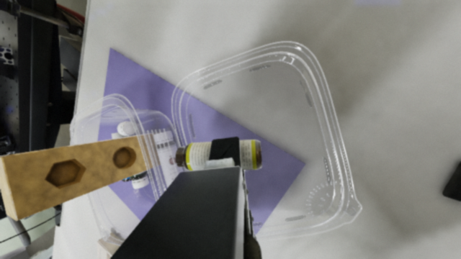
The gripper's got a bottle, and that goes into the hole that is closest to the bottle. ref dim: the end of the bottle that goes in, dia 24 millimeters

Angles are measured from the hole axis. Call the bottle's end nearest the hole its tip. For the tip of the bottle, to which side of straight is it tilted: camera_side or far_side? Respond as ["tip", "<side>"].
["tip", "camera_side"]
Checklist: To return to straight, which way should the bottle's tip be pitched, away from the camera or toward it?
The tip should be pitched 15.1° away from the camera.
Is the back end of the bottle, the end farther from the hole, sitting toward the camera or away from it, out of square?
Away from it
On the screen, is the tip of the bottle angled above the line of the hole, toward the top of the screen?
No
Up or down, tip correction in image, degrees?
Up 1.7°
